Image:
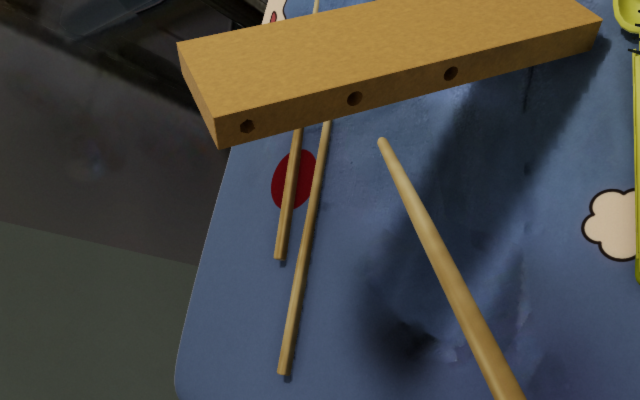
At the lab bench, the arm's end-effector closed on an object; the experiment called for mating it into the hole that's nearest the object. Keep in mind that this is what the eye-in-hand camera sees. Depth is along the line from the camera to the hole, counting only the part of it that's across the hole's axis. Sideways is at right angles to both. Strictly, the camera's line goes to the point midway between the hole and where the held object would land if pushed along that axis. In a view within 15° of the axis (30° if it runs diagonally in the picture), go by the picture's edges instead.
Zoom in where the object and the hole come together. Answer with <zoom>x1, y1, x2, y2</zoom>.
<zoom>300, 60, 460, 220</zoom>
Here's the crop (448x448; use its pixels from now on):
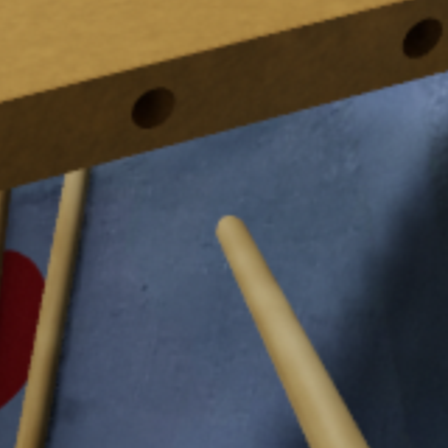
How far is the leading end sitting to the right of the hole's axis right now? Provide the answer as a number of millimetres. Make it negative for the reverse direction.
-1.7
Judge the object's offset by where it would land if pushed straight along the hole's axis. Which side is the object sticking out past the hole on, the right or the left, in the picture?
left
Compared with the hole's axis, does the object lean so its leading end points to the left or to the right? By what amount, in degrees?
6.3° right
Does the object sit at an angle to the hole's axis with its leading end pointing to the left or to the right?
right
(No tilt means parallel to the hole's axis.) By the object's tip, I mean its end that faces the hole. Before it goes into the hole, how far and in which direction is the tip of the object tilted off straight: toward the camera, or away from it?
14.9° away from the camera
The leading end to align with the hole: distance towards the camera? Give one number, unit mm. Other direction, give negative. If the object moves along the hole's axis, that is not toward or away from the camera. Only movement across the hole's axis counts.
-5.0
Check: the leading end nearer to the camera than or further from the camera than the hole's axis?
nearer
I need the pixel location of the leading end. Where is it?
(228, 224)
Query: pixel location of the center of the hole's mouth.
(153, 108)
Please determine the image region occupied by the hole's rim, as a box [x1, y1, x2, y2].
[131, 87, 175, 128]
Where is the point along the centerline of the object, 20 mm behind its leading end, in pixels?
(270, 308)
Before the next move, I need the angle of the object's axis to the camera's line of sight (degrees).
35.1
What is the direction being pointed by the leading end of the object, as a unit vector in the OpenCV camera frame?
[-0.17, -0.59, 0.79]
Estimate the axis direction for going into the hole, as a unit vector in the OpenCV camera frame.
[-0.40, -0.66, 0.63]
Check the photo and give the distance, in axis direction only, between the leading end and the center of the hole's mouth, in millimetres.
30.8
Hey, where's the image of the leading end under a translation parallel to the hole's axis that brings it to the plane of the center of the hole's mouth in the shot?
(128, 96)
